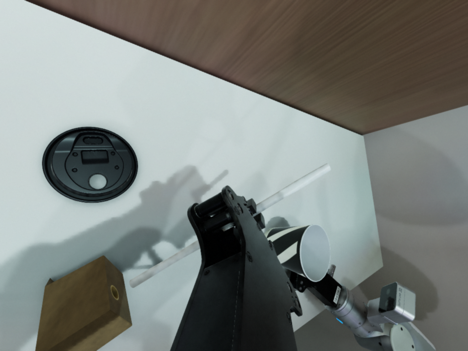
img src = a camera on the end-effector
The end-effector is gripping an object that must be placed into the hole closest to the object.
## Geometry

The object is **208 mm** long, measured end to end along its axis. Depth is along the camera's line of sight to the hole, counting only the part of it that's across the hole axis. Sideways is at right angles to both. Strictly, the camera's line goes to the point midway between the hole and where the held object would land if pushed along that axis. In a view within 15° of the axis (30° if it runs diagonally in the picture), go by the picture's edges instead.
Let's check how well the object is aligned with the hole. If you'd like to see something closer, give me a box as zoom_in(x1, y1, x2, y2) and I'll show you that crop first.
zoom_in(80, 230, 180, 330)
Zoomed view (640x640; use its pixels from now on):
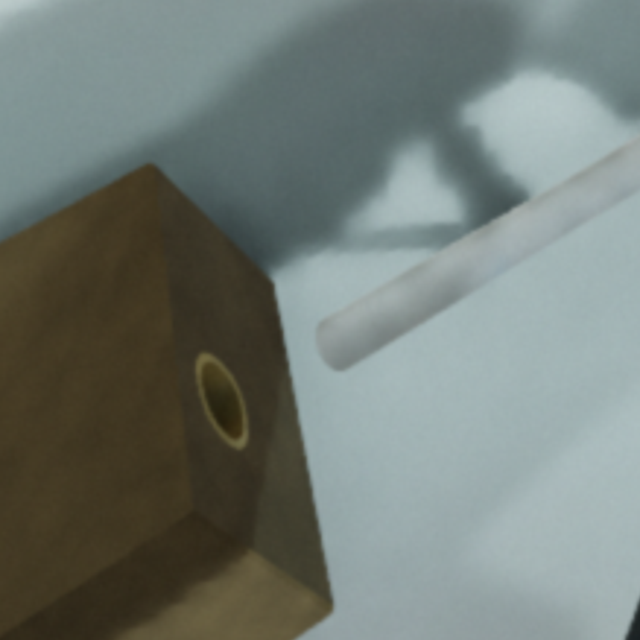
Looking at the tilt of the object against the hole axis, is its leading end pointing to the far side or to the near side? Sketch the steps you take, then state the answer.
If it were straight, the object would be seen about 76° from end-on
It's seen about 53° from end-on
Its rear end leans 76 - 53 = 23° to the near side, so its leading end points to the far side
Final answer: Far side
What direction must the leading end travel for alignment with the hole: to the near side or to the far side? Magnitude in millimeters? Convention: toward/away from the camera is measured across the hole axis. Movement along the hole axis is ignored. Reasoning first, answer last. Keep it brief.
Leading end at (335,344), hole at (222,399)
Gap along the axis ≈ 14.9 mm
Pushed straight in, it lands at (225,412)
Its miss has a component of 2.4 px to the near side
Scale that way ≈ 2.77 px/mm
Offset = 2.4 / 2.77 = 0.9 mm
Final answer: 0.9 mm to the far side
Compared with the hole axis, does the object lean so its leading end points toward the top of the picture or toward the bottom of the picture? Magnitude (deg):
1 degree up
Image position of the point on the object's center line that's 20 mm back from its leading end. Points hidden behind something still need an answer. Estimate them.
(453,273)
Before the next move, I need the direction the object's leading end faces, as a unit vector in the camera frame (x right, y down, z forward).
[-0.86, 0.52, 0.02]
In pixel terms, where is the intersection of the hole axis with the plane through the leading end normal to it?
(332,332)
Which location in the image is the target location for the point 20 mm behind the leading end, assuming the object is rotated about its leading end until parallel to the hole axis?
(472,259)
